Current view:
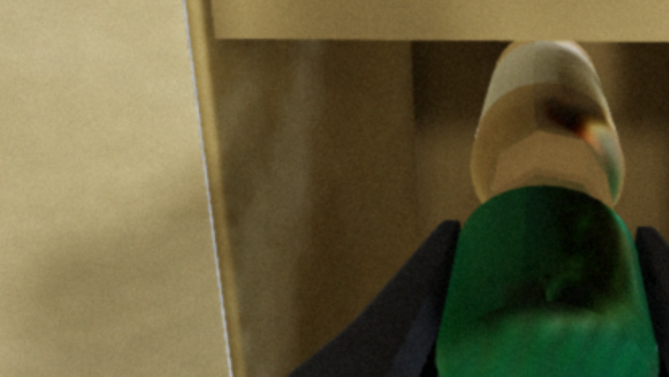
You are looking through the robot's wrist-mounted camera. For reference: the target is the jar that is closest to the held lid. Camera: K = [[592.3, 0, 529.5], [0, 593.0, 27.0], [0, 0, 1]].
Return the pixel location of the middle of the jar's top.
(548, 230)

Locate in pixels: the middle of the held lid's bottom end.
(546, 260)

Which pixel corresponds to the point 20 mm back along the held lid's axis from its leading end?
(544, 359)

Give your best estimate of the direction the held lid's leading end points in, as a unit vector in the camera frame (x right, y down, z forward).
[0.04, -0.35, 0.94]

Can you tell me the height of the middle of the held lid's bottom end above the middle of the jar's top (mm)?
12 mm

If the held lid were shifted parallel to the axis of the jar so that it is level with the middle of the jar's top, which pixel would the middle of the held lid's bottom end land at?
(546, 222)

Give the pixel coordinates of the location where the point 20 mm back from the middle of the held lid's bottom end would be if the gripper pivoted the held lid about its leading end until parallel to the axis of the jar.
(544, 343)

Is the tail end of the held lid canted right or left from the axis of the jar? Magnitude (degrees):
left, 0.2°

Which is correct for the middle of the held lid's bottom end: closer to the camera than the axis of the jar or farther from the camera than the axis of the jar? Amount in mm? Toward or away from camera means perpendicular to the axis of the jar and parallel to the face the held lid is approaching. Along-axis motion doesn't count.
closer, 2 mm

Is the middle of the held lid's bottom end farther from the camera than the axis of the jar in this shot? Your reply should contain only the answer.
no

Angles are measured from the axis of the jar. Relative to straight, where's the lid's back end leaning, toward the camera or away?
It's leaning away from the camera.

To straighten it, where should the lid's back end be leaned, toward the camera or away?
It should be leaned toward the camera.
